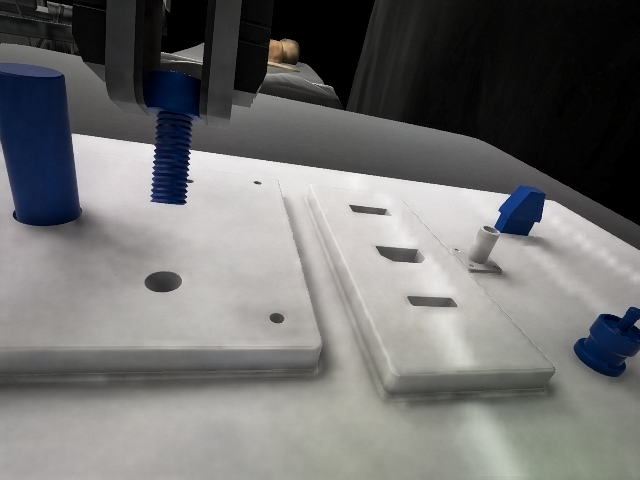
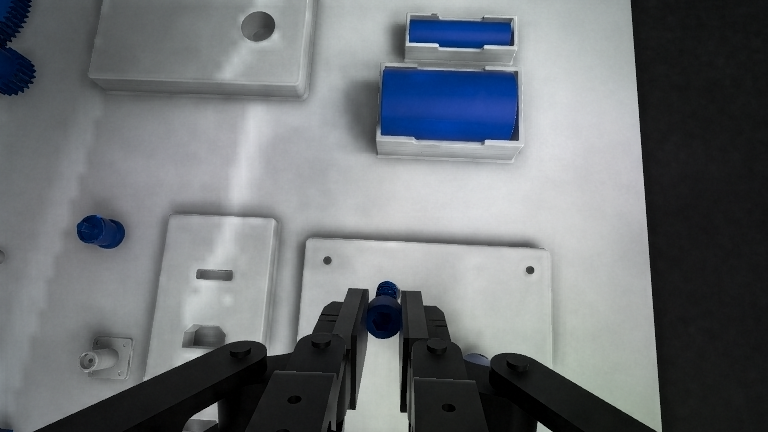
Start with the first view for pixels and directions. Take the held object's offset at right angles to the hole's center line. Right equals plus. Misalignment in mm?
1.0 mm
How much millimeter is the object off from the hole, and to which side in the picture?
1.0 mm to the right
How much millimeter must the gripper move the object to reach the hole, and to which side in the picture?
1.0 mm to the left
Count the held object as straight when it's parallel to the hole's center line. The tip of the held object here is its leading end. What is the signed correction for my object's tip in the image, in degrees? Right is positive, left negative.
4°
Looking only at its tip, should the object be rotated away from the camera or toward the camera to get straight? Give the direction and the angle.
Away from the camera, 24°
